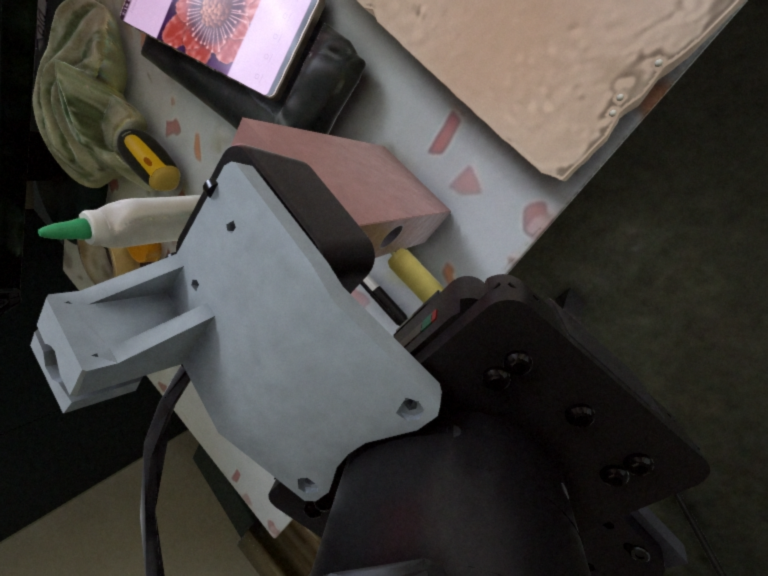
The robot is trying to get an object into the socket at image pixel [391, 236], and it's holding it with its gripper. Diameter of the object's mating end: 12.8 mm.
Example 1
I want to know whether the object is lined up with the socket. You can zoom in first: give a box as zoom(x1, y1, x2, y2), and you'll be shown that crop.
zoom(350, 220, 450, 320)
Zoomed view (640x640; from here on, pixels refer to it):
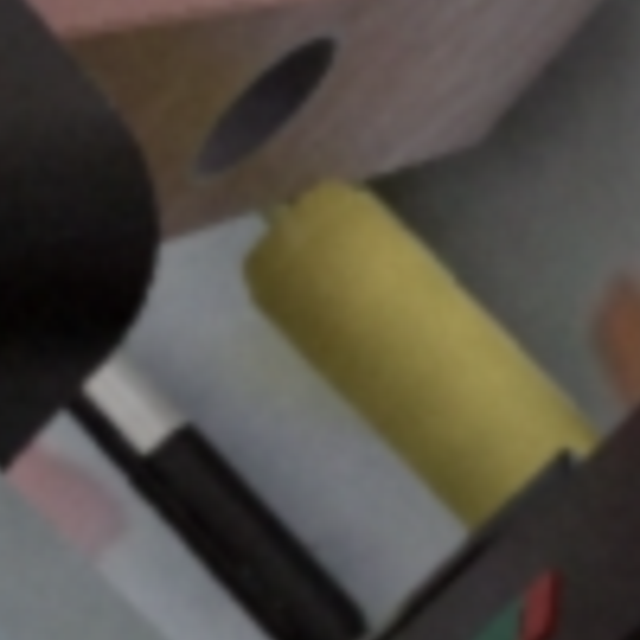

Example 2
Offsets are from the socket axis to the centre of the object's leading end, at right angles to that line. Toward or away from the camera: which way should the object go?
Toward the camera

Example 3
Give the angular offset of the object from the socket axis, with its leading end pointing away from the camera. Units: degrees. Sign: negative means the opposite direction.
-5

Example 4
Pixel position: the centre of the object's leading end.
(285, 224)

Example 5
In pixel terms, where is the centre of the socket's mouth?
(265, 107)

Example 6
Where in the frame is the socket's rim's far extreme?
(282, 126)

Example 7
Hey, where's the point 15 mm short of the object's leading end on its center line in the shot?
(416, 359)

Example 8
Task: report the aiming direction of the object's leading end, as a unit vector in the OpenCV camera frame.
[-0.68, -0.72, 0.11]

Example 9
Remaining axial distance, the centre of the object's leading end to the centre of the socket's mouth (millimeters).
4.8 mm

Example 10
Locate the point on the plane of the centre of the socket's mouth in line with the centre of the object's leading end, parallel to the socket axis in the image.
(245, 182)
